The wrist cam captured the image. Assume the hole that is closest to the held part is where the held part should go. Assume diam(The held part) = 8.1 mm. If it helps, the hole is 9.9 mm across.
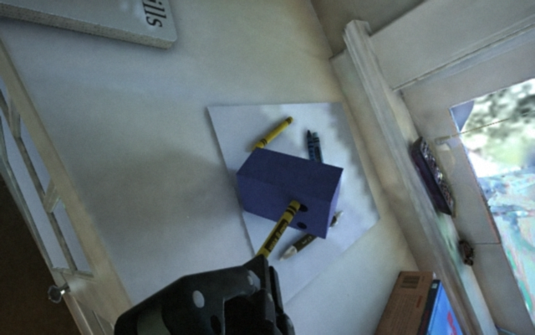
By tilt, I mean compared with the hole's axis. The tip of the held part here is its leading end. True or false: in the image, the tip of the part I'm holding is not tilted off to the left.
True
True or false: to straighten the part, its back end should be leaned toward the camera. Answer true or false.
true
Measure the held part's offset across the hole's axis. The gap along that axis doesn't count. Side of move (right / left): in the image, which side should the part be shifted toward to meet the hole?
Right
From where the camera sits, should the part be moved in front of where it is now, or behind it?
behind
